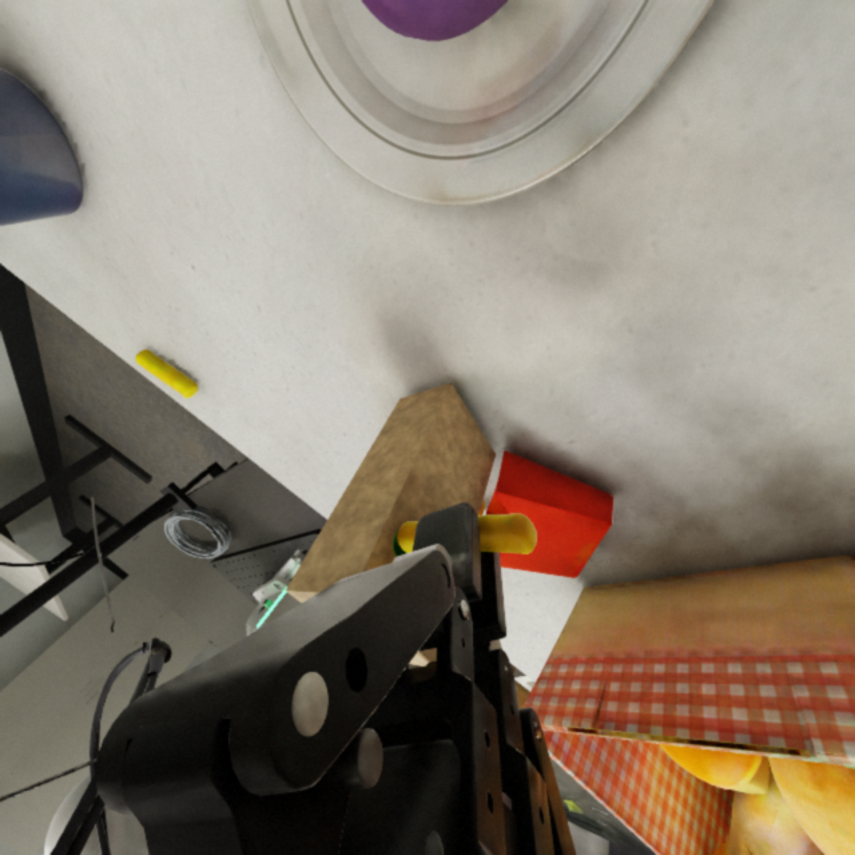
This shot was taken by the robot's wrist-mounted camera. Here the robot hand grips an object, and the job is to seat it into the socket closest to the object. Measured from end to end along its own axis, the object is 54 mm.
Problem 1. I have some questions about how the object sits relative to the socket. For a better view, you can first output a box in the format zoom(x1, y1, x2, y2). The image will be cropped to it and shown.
zoom(330, 410, 520, 600)
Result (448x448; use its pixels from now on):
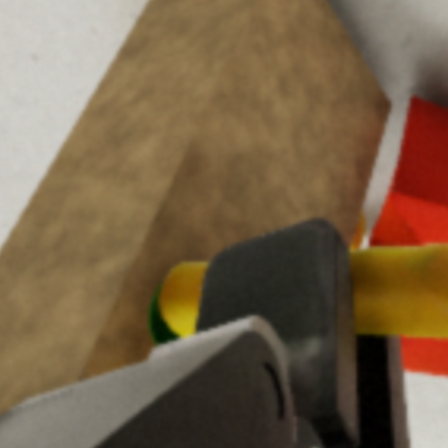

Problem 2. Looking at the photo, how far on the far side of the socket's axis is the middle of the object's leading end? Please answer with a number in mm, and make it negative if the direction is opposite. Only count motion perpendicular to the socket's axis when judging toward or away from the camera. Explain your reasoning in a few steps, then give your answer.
Leading end at [177, 304], socket at [179, 324]
Gap along the axis ≈ 0.9 mm
Pushed straight in, it lands at [173, 304]
Its miss has a component of 5.9 px closer to the camera
Scale that way ≈ 3.77 px/mm
Offset = 5.9 / 3.77 = 1.6 mm
So: -1.6

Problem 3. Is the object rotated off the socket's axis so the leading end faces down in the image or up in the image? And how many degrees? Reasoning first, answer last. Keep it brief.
Leading end at [177, 304]
30 mm back along its center line: [326, 298]
If it were straight, that would be at [327, 296]
The difference has a component of 1.6 px down in the image
At about 6.82 px/mm, that's 1.6 / 6.82 = 0.2 mm
Its back end leans asin(0.2 / 30) = 0° that way
So: 0°
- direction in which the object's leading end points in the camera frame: [-0.79, 0.19, 0.58]
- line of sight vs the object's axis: 49°
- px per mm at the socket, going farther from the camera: 3.8
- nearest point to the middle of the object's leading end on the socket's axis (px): [183, 323]
